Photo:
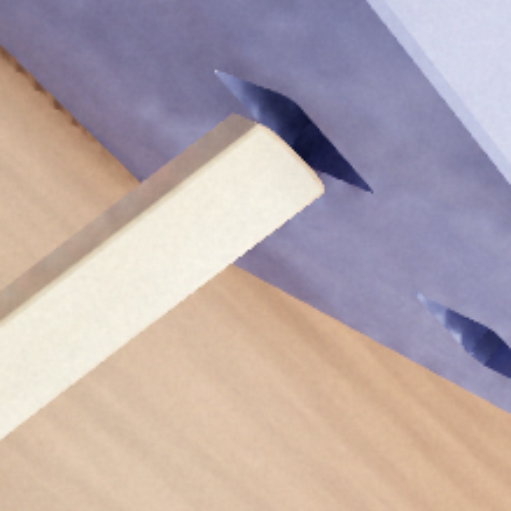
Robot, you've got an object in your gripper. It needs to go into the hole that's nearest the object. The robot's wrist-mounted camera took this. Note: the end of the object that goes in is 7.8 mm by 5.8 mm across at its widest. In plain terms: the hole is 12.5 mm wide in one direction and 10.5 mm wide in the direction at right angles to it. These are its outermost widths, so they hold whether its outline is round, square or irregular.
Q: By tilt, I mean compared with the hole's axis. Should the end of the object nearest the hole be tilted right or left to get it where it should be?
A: left
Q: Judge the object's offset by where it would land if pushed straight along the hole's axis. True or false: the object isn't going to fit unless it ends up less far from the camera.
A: False
